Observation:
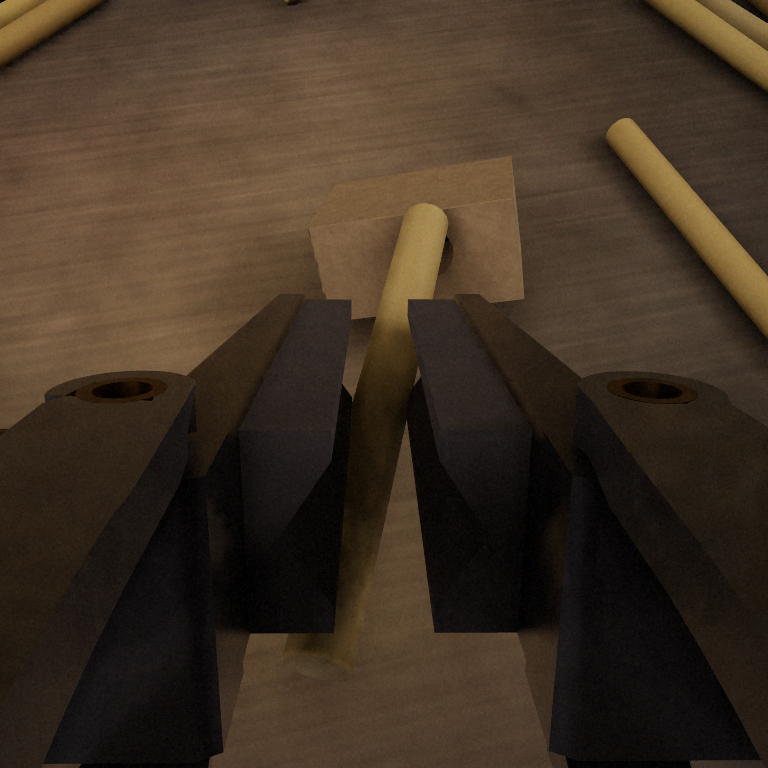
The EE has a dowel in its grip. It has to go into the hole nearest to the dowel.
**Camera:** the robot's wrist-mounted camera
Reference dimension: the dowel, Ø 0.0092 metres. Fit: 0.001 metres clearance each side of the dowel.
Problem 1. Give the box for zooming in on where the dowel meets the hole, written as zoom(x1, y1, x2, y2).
zoom(270, 30, 570, 330)
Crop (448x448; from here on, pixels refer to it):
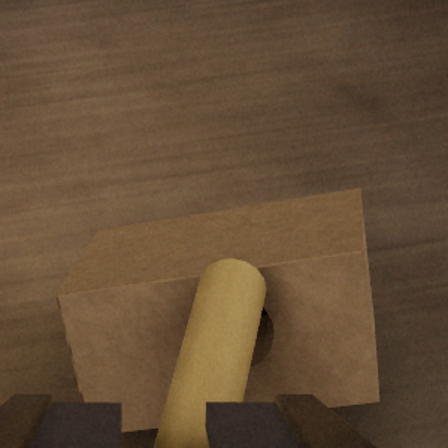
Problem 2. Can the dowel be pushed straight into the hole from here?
Not yet. Tilt the dowel's tail end 19 degrees towards the camera, pivoting on its leading end. Move the dowel 2 mm right and 8 mm away from the camera. Then guide it straight in.
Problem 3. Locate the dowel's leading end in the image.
(233, 284)
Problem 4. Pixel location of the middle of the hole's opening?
(235, 333)
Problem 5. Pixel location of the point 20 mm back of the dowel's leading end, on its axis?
(209, 381)
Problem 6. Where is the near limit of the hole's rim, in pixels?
(244, 297)
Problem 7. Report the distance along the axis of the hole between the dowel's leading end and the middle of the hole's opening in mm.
3 mm
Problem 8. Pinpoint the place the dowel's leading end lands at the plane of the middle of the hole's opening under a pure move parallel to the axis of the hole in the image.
(234, 278)
